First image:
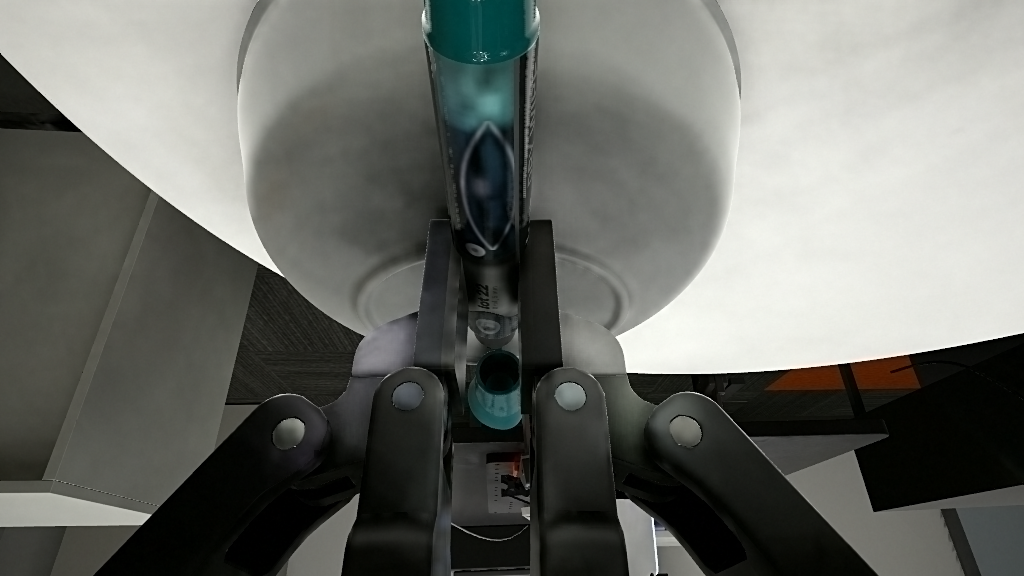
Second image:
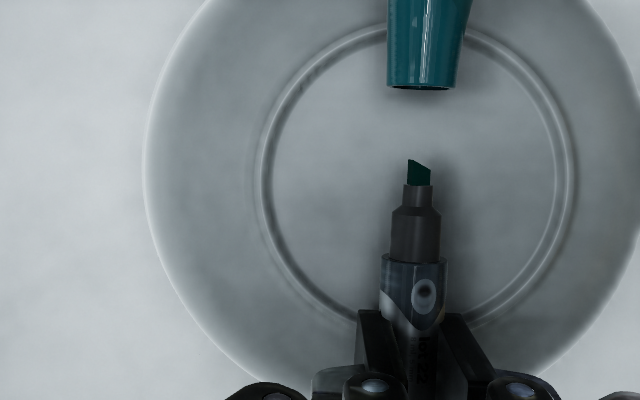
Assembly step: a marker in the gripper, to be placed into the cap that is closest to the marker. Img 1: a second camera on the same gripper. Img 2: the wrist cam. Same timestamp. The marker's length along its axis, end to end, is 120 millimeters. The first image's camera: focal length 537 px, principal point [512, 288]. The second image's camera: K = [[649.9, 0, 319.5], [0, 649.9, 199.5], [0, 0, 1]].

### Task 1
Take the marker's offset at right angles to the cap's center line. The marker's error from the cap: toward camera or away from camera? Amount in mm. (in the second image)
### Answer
Away from camera, 2.0 mm.
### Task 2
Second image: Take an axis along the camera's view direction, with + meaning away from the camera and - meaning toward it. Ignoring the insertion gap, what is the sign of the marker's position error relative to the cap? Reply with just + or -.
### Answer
+
